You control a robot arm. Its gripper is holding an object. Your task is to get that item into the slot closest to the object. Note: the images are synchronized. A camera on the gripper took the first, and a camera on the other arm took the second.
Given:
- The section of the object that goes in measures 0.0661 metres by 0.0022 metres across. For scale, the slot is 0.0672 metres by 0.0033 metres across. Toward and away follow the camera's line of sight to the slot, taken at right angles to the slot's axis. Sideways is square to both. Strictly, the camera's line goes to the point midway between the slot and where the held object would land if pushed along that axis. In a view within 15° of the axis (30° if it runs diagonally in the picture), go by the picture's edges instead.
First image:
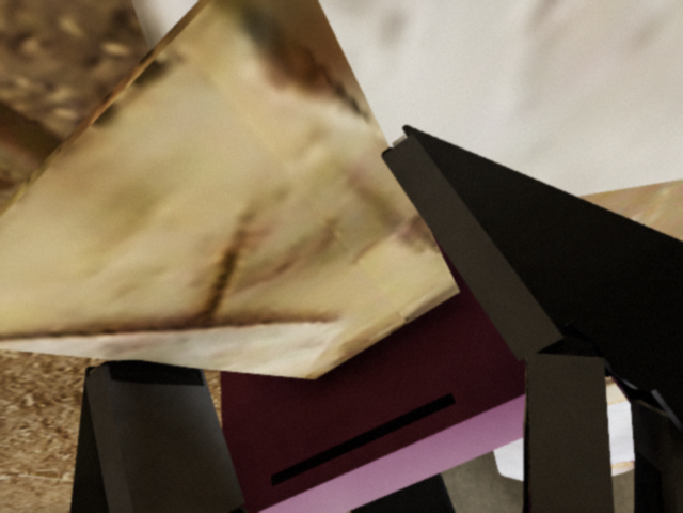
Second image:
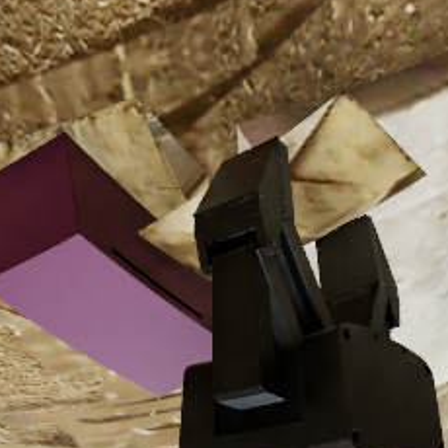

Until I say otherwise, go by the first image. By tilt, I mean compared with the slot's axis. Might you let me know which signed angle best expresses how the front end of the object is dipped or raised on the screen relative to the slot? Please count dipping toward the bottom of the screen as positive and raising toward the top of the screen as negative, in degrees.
-12°

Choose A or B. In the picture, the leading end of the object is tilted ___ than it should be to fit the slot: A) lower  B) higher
B

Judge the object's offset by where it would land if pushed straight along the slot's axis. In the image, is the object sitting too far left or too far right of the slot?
Right

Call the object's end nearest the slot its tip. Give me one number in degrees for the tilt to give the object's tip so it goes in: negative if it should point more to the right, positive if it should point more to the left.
+2°

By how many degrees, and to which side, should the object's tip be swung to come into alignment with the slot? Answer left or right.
2 degrees, left

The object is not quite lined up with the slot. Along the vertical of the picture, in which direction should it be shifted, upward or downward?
Downward

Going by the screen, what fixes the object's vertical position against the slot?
Bring it lower

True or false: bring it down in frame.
True

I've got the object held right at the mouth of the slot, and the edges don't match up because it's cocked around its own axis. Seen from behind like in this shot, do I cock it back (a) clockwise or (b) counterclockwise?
a
